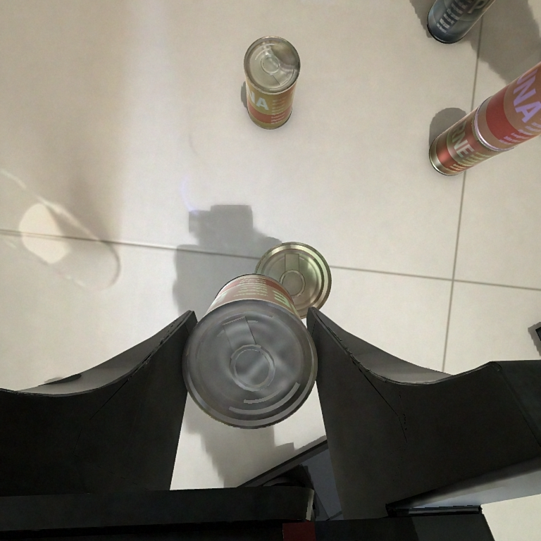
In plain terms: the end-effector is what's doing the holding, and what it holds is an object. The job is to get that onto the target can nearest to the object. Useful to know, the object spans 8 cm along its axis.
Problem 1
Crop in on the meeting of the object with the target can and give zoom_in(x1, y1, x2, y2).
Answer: zoom_in(100, 180, 350, 430)
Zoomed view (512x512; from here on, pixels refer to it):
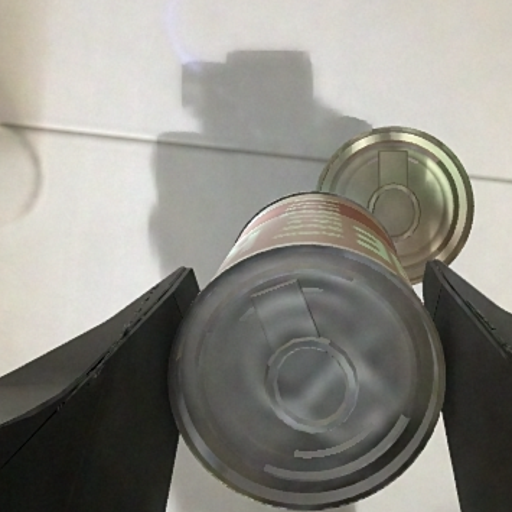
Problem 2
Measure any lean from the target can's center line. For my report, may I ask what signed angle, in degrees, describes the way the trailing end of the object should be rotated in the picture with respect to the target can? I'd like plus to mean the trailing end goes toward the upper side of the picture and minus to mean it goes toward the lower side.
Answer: +6°
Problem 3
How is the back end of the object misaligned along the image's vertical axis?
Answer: Tilted down
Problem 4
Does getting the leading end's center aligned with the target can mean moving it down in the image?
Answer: No
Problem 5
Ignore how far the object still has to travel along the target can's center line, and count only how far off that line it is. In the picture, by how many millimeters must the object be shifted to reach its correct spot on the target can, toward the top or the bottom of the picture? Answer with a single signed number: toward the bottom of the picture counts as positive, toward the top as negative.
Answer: -20.9 mm
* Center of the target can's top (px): (394, 207)
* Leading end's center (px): (314, 274)
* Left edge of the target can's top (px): (313, 207)
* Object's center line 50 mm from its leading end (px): (310, 328)
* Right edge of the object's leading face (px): (399, 274)
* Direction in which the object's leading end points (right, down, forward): [-0.03, -0.12, 0.99]
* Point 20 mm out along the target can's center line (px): (401, 209)
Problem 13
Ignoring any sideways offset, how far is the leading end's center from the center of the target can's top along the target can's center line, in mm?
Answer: Hard to tell from nearly end-on: about 3 to 25 mm. A side view would help.
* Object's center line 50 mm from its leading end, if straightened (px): (311, 305)
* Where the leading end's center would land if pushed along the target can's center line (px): (315, 270)
